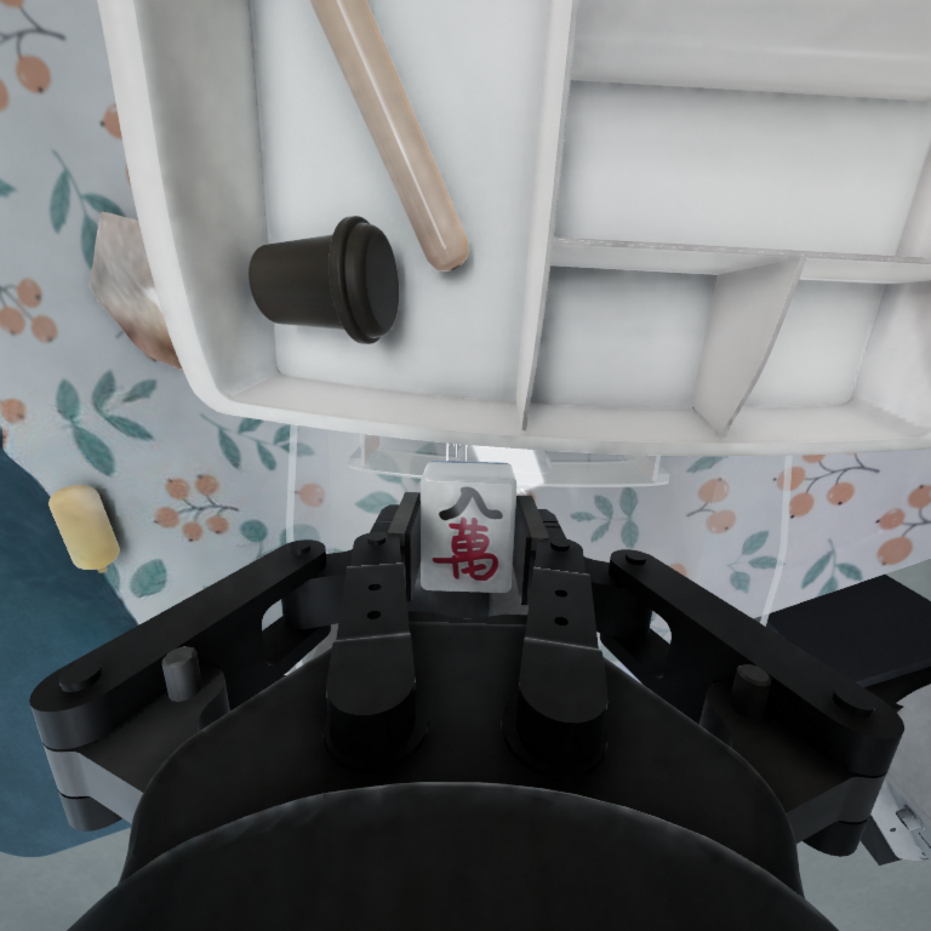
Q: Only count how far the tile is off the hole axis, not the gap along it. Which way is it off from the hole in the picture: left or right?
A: Right

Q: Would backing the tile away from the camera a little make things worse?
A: Yes

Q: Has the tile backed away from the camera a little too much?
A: Yes

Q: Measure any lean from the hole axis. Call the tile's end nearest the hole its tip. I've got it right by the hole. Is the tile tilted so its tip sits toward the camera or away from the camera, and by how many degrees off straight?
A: Tip toward the camera, 2°
